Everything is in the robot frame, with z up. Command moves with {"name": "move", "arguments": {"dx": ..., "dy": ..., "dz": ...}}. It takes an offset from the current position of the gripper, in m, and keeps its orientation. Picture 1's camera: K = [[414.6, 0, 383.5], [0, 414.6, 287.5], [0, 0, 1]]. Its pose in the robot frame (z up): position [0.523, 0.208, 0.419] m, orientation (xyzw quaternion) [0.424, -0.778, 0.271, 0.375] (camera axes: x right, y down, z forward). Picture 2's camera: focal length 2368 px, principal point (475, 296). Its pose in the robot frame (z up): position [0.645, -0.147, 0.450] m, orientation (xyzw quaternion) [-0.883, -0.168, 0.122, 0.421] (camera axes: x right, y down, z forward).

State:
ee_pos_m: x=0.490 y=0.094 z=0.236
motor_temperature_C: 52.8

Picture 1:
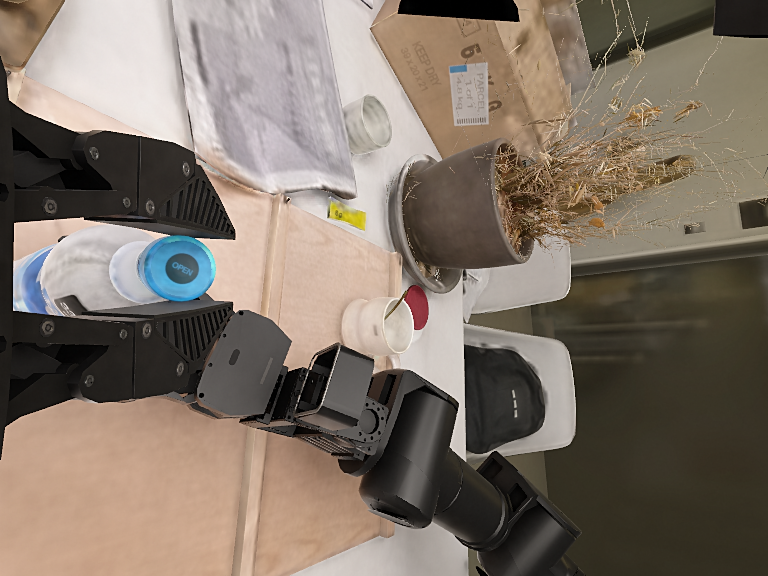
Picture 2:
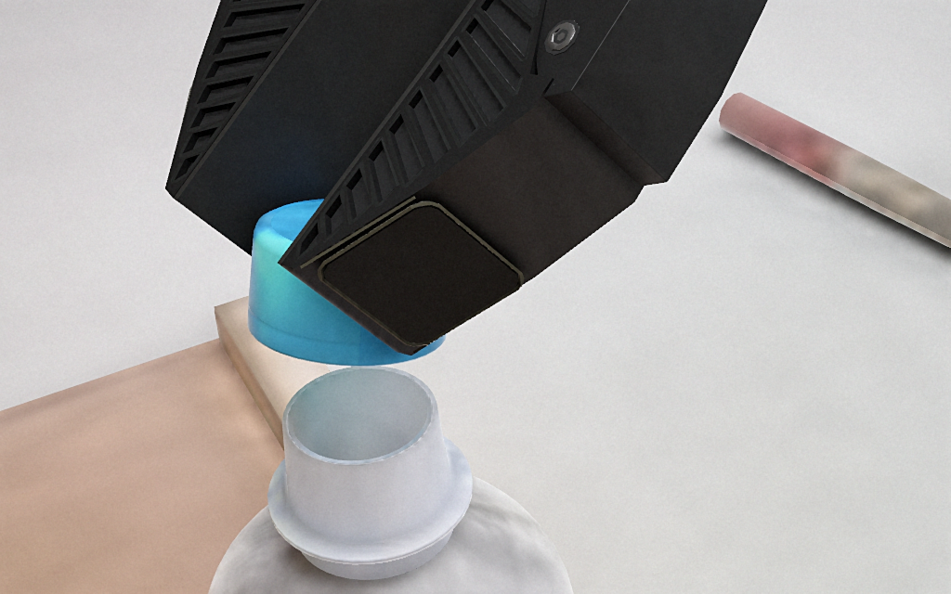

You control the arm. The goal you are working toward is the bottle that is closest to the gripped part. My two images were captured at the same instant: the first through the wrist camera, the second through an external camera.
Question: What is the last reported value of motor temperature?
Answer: 52.8 C

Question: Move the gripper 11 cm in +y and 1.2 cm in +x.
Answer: {"name": "move", "arguments": {"dx": 0.012, "dy": 0.110, "dz": 0.000}}

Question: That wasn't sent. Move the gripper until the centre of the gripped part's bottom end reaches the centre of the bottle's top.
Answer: {"name": "move", "arguments": {"dx": 0.001, "dy": -0.002, "dz": -0.016}}
